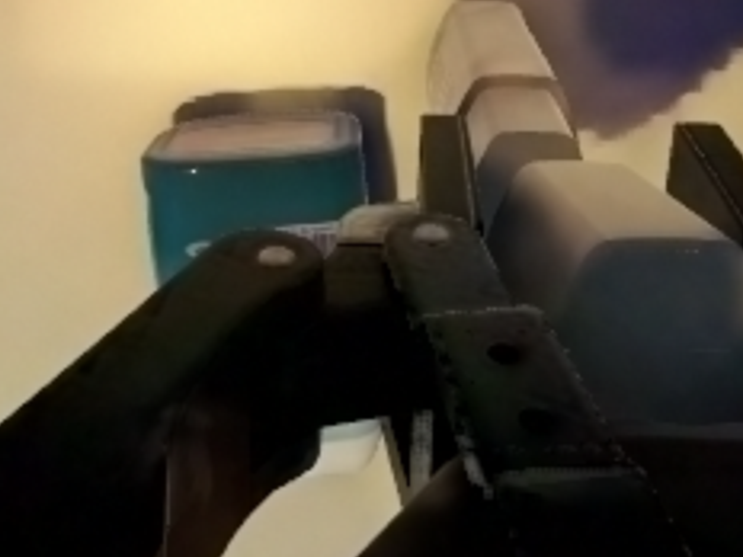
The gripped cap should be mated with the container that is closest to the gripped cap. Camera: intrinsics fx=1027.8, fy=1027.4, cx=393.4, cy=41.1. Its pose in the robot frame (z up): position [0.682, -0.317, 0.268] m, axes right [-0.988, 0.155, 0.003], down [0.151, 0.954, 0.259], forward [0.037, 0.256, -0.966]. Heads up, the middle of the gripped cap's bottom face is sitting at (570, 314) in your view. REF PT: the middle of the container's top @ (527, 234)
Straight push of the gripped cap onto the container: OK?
Not yet. Tilt the gripped cap's rear end 6 degrees to the left and 10 degrees further from the camera, pivoting on its leading end. Shift the gripped cap 3 mm to the left and 5 mm further from the camera. Then guide it straight on.

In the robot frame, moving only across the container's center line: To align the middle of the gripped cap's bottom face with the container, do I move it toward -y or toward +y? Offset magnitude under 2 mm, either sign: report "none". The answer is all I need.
+y

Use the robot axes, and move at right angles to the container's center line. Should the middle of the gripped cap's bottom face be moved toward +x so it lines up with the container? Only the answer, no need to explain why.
Yes

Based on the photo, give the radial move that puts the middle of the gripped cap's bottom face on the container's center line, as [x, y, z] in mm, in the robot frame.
[2.0, 5.2, 0.0]

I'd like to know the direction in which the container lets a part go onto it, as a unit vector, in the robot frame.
[0.00, 0.00, -1.00]
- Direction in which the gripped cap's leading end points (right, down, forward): [-0.05, -0.07, 1.00]
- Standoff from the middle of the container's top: 38 mm
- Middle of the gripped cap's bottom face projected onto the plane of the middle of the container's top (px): (535, 206)
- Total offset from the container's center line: 6 mm
